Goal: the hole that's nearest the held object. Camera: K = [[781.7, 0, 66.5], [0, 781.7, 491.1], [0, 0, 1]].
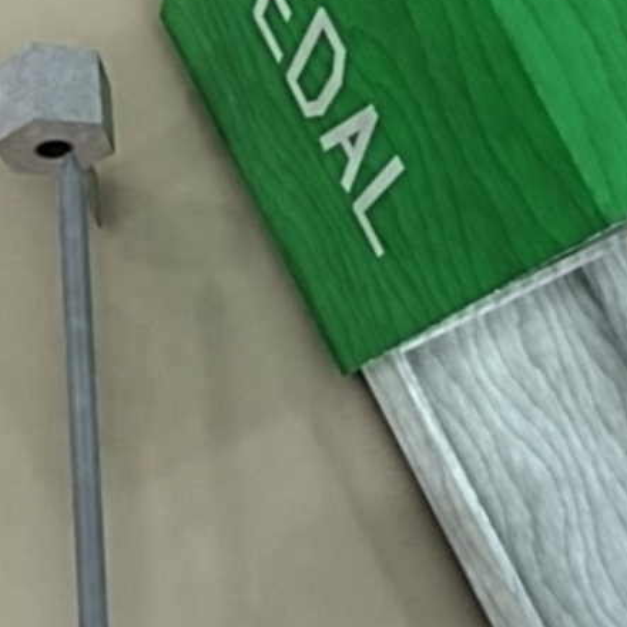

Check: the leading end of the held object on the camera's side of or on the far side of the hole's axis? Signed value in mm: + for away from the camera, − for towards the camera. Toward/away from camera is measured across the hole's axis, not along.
-4.0
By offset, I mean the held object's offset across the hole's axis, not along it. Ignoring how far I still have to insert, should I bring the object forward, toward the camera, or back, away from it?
I should bring it back.
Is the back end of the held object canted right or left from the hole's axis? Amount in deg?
left, 1 deg
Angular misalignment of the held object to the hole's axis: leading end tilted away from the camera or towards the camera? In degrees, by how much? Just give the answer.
away, 2 deg
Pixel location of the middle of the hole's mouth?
(54, 149)
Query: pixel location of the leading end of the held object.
(69, 154)
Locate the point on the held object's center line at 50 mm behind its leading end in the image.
(82, 394)
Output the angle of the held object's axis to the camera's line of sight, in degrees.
62 deg
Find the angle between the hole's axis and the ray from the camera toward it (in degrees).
63 deg
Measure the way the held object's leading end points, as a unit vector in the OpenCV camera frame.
[-0.05, -1.00, 0.08]
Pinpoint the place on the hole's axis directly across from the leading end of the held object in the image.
(55, 164)
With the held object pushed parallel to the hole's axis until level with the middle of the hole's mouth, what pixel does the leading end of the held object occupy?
(68, 138)
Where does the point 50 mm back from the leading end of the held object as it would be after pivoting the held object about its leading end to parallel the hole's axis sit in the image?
(85, 395)
